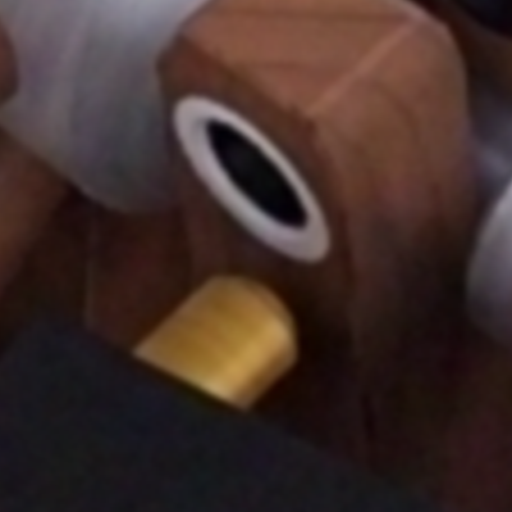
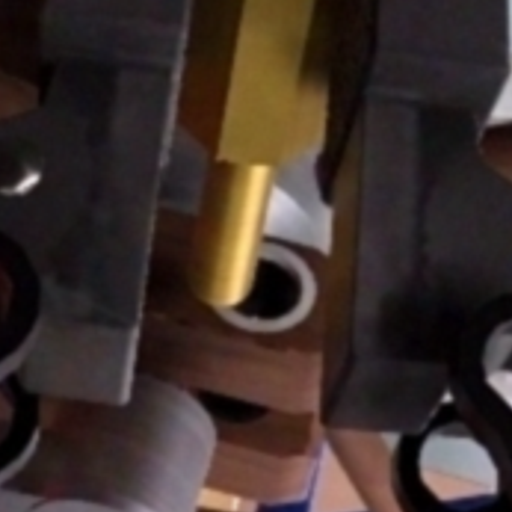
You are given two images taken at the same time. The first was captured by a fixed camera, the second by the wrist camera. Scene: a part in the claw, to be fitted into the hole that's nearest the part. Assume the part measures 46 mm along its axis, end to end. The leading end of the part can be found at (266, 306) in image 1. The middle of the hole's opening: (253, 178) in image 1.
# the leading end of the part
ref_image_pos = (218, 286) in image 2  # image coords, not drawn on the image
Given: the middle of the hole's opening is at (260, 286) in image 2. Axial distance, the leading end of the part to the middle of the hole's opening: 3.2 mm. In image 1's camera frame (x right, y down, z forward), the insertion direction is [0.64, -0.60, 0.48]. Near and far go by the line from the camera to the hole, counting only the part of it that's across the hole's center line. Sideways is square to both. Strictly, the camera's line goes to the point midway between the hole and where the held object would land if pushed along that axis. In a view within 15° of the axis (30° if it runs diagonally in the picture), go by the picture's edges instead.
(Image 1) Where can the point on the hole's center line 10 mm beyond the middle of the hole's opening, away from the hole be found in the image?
(82, 333)
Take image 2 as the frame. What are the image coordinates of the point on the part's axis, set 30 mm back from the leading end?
(271, 8)
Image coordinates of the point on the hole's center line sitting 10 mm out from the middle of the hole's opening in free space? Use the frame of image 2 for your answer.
(275, 204)
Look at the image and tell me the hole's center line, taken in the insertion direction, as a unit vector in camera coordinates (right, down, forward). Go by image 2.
[-0.14, 0.75, 0.65]
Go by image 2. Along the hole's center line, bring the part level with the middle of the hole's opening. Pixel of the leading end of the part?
(214, 311)
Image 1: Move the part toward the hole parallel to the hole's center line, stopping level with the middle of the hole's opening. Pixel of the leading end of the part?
(318, 258)
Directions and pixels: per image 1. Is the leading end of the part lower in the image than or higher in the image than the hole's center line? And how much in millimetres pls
lower, 4.4 mm
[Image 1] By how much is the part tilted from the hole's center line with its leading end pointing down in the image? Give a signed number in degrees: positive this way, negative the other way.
-1
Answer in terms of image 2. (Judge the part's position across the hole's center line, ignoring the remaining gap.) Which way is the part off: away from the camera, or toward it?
toward
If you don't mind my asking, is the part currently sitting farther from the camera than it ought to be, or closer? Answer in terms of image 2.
closer
